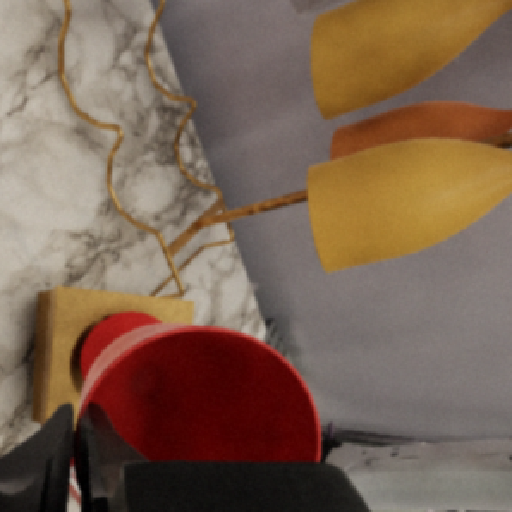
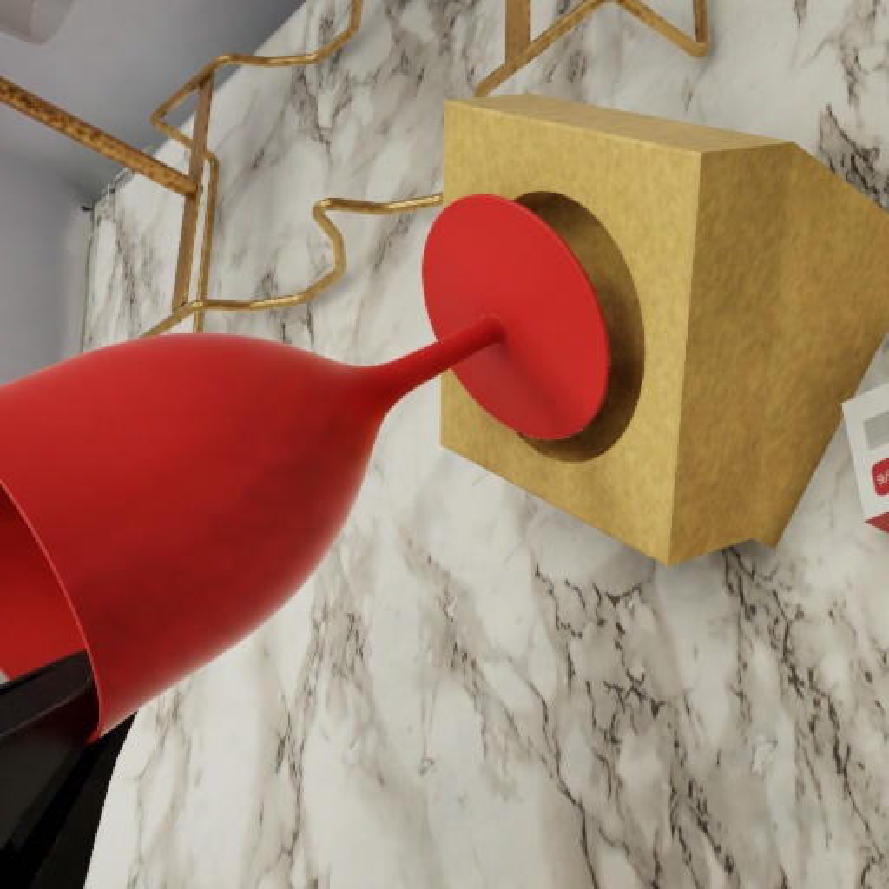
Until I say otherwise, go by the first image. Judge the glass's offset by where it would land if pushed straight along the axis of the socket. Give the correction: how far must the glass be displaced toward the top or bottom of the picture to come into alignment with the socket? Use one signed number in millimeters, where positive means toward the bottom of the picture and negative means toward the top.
+4.8 mm
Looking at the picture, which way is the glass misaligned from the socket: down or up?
Up
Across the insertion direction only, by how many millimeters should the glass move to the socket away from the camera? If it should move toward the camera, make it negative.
-3.1 mm
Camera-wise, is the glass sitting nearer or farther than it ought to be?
farther
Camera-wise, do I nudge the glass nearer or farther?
nearer
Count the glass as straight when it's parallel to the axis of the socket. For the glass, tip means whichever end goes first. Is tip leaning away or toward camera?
away
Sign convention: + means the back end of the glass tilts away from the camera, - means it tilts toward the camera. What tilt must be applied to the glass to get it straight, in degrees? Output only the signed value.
+10
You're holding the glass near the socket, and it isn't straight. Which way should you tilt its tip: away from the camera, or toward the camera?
toward
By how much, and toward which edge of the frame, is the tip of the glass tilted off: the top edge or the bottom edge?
9° toward the top edge
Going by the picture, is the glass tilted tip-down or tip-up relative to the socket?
tip-up
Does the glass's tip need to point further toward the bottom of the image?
Yes
